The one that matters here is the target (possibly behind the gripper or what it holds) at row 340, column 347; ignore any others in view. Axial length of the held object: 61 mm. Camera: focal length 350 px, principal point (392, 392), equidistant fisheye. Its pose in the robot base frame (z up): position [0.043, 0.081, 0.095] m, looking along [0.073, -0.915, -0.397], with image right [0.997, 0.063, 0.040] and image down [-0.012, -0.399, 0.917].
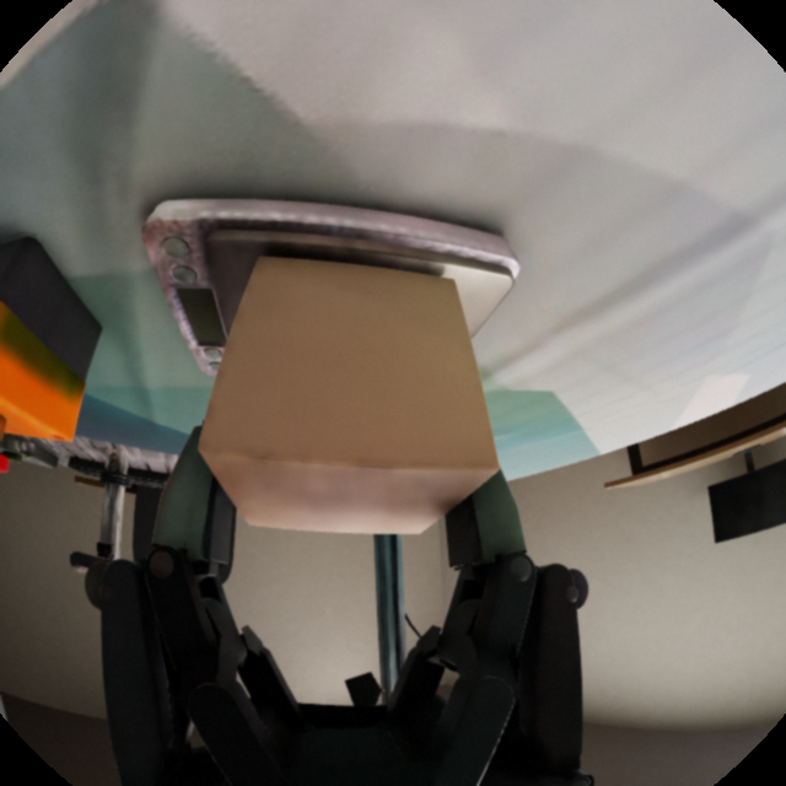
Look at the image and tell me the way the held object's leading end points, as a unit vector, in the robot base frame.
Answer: [0.00, -0.19, -0.98]
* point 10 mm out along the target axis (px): (346, 362)
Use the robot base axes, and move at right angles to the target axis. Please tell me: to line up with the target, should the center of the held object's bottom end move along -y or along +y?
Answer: -y
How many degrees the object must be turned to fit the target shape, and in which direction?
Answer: 2° clockwise
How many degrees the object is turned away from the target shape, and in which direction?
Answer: 2° counterclockwise
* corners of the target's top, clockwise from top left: (198, 238), (522, 278), (426, 396), (241, 385)
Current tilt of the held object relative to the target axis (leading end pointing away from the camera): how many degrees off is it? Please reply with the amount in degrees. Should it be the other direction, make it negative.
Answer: 11
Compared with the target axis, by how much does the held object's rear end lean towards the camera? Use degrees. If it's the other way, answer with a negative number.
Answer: 11
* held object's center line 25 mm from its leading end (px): (345, 393)
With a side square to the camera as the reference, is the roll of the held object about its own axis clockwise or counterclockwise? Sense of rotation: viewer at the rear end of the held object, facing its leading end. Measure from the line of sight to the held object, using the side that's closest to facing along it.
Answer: clockwise
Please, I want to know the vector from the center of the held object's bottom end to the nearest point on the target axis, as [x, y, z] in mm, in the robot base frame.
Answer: [-1.1, -17.0, 0.0]
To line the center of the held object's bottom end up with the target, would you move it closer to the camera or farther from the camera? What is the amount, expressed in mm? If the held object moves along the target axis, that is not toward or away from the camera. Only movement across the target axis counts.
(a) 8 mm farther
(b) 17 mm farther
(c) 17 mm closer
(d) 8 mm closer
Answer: b
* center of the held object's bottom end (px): (347, 334)
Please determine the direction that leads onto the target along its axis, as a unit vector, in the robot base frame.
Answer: [0.00, 0.00, -1.00]
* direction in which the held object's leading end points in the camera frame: [-0.05, -0.83, 0.56]
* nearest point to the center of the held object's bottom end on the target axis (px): (346, 358)
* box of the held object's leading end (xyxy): [258, 255, 456, 389]
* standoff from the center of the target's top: 8 mm
